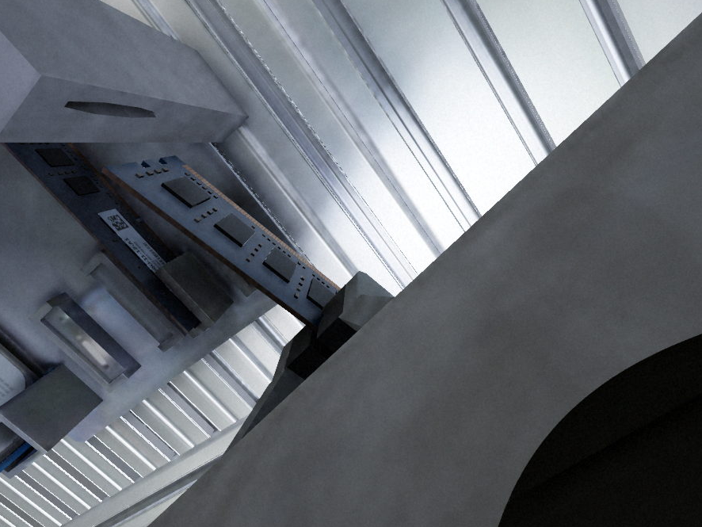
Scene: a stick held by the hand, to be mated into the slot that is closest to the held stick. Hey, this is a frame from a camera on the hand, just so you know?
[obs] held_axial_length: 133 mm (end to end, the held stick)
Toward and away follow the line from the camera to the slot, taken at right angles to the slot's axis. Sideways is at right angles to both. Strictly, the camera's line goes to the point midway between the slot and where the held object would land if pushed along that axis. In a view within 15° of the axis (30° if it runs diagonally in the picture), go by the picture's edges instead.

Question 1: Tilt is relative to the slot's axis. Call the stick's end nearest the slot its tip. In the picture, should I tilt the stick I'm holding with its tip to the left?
No

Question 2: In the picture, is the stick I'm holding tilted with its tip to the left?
Yes

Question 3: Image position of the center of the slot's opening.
[120, 110]

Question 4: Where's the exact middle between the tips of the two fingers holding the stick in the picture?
[344, 321]

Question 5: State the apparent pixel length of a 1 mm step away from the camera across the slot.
2.2

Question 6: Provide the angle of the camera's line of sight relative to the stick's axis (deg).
70

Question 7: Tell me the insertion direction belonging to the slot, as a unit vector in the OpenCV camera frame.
[-0.62, -0.76, -0.21]

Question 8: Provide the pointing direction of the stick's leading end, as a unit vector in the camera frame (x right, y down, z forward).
[-0.76, -0.62, -0.21]

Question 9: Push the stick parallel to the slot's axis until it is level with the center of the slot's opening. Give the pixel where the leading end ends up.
[107, 120]

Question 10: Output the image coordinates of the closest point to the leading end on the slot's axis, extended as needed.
[156, 152]
